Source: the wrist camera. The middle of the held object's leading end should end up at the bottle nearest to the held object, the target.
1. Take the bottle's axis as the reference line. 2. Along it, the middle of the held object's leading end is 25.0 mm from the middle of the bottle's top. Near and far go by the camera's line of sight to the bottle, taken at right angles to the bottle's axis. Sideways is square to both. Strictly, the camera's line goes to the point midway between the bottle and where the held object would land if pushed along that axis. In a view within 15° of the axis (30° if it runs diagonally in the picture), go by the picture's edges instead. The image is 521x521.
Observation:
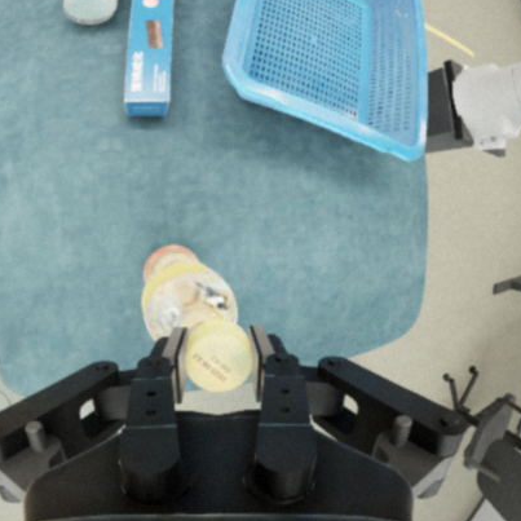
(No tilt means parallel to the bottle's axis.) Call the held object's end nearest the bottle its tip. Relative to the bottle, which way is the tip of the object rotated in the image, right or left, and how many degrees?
Right, 12 degrees
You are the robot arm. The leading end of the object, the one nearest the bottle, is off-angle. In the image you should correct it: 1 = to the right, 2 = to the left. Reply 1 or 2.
2
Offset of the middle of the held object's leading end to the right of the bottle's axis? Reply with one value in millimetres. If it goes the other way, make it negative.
5.0
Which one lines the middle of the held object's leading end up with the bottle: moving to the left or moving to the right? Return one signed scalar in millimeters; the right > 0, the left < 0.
-5.0
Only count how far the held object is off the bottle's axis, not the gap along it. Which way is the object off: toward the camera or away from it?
Toward the camera, 3.3 mm.
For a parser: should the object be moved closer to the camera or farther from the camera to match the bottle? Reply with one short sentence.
It should be moved farther from the camera.
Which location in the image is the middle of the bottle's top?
(203, 339)
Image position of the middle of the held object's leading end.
(218, 348)
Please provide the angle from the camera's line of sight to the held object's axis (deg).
25
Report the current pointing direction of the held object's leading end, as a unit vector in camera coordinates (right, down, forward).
[0.04, -0.15, 0.99]
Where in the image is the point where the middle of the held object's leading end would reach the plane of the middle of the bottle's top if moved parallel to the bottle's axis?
(208, 330)
